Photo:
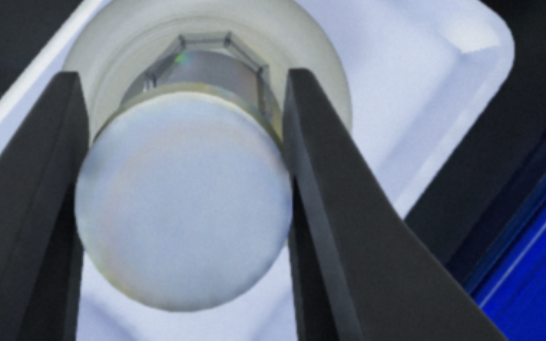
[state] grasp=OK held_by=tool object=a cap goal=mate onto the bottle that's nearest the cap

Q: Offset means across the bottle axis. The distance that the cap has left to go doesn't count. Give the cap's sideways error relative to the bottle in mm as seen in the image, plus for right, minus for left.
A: -3.7 mm

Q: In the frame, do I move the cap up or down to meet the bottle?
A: up

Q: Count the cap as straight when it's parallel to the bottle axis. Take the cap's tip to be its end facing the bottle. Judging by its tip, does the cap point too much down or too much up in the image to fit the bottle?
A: up

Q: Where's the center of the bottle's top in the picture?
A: (208, 93)

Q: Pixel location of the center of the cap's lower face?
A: (187, 185)

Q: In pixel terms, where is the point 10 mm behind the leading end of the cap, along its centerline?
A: (185, 195)

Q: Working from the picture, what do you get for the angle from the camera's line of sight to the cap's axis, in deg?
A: 8

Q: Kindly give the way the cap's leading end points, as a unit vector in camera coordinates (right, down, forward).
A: [-0.02, 0.03, 1.00]

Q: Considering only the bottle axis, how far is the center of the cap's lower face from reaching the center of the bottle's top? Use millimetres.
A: Hard to tell when looking along the axis: roughly 16 to 31 mm. A look from the side would settle it.

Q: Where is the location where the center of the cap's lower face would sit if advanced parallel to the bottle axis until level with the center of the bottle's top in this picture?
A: (188, 181)

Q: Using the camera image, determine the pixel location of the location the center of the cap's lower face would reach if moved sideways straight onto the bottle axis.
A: (211, 82)

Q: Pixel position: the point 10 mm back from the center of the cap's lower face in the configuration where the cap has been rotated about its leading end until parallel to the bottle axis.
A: (186, 188)
